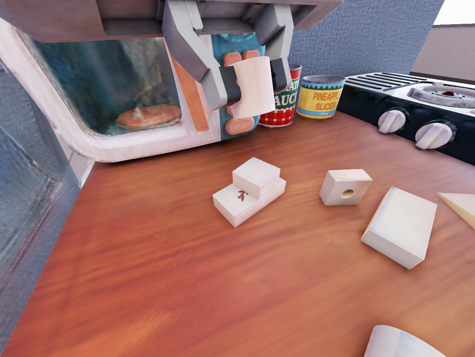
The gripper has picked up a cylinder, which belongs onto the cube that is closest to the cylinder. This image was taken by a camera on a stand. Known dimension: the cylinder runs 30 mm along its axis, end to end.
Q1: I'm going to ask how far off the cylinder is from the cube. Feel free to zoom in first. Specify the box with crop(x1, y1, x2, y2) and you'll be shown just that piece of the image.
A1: crop(140, 10, 360, 230)
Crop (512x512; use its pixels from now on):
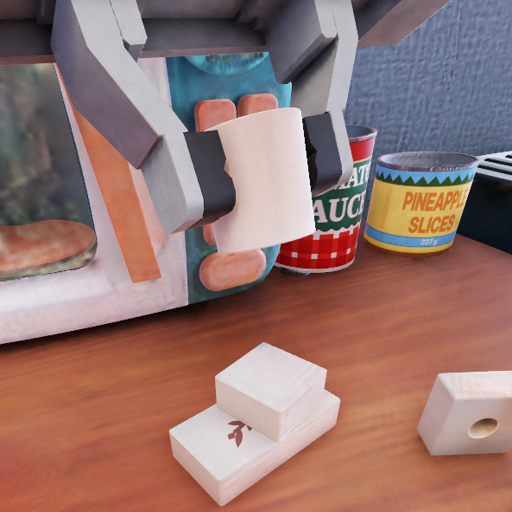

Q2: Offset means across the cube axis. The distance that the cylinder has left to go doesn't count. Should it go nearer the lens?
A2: Yes

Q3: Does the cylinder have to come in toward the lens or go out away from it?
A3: in

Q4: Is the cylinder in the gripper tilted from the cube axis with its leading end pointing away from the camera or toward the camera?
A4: toward

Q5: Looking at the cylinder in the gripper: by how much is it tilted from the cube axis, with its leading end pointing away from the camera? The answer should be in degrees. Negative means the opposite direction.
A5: -15

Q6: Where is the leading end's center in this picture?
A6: [266, 242]

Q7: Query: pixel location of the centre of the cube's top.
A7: [271, 372]

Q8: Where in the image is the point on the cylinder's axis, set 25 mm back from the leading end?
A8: [249, 146]

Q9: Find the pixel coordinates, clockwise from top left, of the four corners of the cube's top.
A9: [213, 376], [263, 340], [328, 369], [280, 412]

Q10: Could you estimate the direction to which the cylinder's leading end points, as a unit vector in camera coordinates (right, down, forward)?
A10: [0.22, 0.89, 0.40]

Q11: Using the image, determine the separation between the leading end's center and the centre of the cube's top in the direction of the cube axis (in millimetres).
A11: 45.9 mm

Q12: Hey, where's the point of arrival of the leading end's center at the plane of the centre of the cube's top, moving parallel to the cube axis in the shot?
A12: [262, 366]
